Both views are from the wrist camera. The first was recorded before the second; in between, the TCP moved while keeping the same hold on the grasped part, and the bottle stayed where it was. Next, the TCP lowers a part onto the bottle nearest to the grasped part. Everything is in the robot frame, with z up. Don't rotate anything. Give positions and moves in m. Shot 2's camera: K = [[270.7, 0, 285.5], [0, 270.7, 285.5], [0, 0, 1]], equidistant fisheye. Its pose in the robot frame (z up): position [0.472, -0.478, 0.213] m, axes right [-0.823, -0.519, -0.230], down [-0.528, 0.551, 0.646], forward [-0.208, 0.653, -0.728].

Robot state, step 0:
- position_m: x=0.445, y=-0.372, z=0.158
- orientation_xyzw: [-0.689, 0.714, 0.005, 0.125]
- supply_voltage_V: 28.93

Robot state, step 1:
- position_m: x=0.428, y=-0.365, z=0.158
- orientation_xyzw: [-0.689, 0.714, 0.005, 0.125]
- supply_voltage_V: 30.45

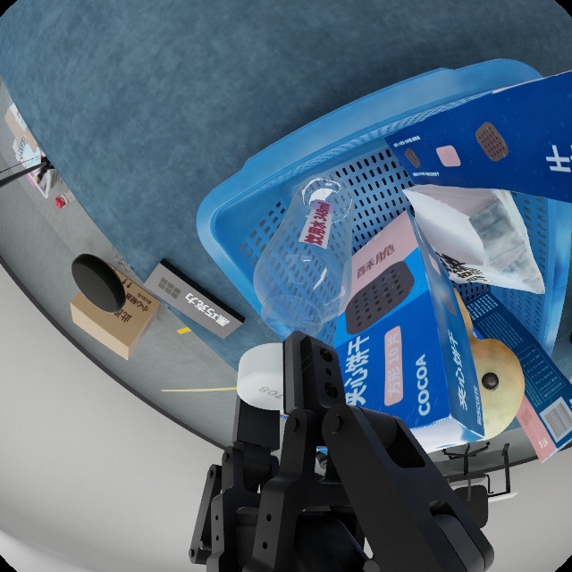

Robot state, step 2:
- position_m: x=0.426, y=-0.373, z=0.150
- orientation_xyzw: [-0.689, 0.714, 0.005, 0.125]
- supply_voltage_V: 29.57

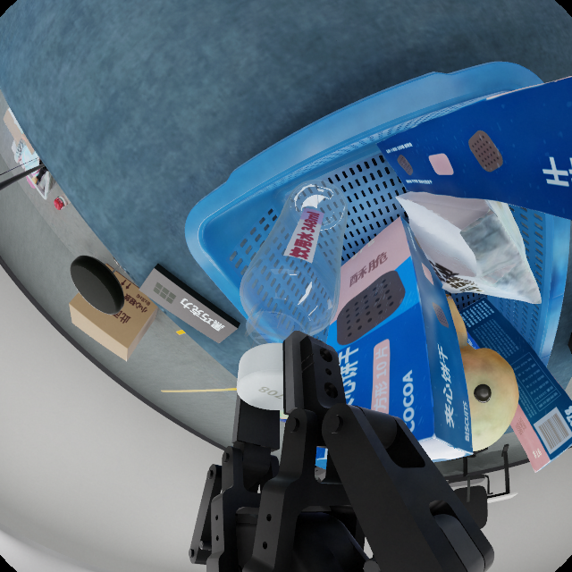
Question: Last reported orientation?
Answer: [-0.689, 0.714, 0.005, 0.125]
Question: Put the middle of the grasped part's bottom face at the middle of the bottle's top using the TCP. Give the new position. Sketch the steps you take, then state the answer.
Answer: Now at x=0.426, y=-0.373, z=0.150
Move by x=0.005, y=0.002, z=-0.010
x: 0.426 + 0.005 = 0.431
y: -0.373 + 0.002 = -0.371
z: 0.150 - 0.010 = 0.140
=> x=0.431, y=-0.371, z=0.140
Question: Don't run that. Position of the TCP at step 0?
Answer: x=0.445, y=-0.372, z=0.158
